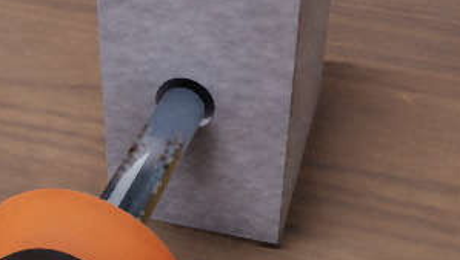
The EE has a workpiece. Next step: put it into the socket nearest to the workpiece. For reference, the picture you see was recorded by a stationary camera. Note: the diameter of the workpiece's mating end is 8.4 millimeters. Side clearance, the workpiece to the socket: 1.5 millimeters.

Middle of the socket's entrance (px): (184, 103)
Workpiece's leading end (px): (183, 106)
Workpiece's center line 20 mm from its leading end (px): (149, 165)
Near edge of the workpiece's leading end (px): (191, 89)
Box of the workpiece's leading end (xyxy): [161, 86, 204, 126]
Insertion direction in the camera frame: [0.34, -0.56, 0.75]
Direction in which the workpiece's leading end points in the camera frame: [0.36, -0.51, 0.78]
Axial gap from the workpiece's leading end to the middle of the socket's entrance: 1.6 mm
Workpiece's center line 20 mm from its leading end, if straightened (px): (151, 172)
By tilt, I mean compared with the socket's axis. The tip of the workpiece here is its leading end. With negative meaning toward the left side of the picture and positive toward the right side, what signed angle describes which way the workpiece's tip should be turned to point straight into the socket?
-2°
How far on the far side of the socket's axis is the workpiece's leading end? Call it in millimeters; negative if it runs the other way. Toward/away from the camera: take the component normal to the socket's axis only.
-0.4
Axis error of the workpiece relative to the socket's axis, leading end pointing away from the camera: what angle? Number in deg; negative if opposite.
3
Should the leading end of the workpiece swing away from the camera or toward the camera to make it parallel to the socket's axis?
Toward
